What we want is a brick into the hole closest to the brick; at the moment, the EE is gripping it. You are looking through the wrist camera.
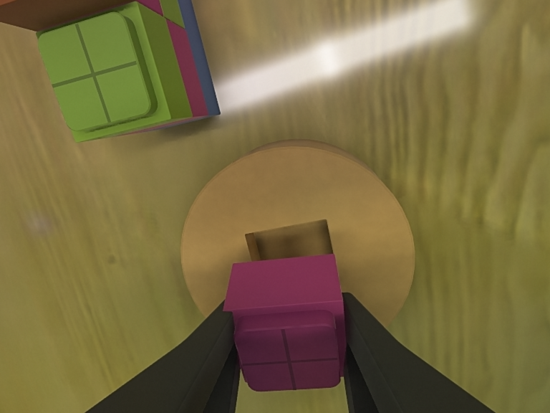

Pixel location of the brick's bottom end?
(289, 296)

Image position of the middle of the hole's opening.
(293, 264)

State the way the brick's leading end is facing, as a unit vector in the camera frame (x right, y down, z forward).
[0.03, -0.51, 0.86]

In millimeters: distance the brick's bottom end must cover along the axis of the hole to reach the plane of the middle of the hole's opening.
25.1 mm

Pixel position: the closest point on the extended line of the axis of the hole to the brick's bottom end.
(289, 297)

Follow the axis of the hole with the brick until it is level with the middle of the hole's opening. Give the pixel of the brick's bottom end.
(293, 263)

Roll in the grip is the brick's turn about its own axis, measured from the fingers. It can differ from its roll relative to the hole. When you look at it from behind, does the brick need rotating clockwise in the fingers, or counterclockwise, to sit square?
clockwise

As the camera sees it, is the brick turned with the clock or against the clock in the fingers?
against

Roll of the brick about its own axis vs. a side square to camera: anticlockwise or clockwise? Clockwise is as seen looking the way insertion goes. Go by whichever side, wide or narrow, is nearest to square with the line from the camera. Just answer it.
Anticlockwise

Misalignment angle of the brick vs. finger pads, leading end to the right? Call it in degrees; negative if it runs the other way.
0

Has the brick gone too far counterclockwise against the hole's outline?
No

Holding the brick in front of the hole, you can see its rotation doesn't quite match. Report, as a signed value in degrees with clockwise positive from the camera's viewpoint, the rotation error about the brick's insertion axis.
+6 degrees

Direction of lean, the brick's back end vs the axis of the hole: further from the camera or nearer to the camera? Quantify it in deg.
Further, 14°

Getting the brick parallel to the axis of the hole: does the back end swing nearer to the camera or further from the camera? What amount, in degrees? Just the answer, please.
Nearer, 14°

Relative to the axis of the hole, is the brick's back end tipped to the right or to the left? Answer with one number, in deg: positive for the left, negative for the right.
-6

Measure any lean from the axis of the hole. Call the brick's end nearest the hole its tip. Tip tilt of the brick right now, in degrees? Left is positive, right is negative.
+6°
